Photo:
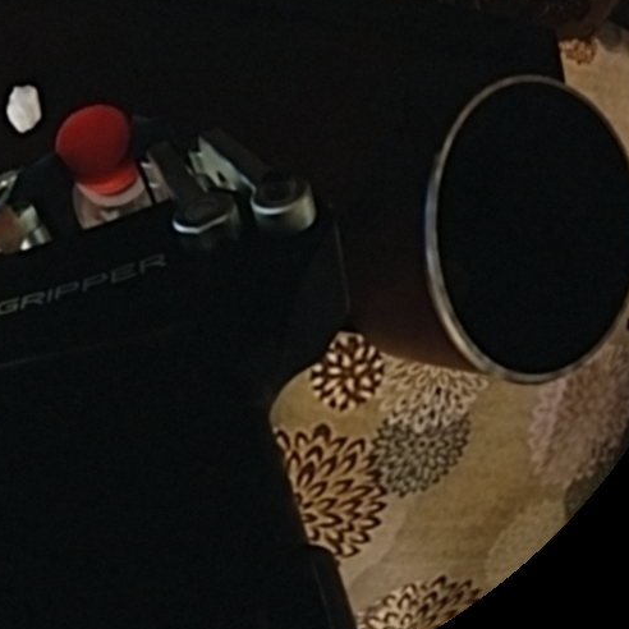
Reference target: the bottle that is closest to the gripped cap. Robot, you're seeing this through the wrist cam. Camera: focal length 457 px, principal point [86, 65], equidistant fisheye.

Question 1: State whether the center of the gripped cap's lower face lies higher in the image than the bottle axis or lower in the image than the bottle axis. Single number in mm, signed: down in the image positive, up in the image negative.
-0.5
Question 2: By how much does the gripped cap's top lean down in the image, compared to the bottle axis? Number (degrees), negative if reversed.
-3
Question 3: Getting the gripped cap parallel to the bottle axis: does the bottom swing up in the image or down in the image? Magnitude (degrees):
up, 3 degrees
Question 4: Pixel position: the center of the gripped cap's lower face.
[105, 156]
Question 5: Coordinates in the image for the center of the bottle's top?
[111, 167]
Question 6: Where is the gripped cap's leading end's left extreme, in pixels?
[68, 160]
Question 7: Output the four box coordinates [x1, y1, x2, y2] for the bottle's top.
[74, 132, 149, 204]
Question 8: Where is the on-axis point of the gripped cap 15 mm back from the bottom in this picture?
[95, 142]
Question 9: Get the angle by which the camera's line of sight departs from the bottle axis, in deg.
21 degrees
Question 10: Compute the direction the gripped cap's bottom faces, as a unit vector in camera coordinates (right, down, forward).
[0.29, 0.53, 0.80]
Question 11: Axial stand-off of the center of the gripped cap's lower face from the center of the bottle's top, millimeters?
13.3 mm
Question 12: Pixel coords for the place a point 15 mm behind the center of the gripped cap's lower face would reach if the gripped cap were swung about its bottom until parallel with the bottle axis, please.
[96, 143]
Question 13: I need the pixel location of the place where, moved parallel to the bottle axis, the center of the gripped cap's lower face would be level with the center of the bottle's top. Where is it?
[112, 166]
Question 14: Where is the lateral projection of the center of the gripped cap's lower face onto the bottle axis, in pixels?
[104, 157]
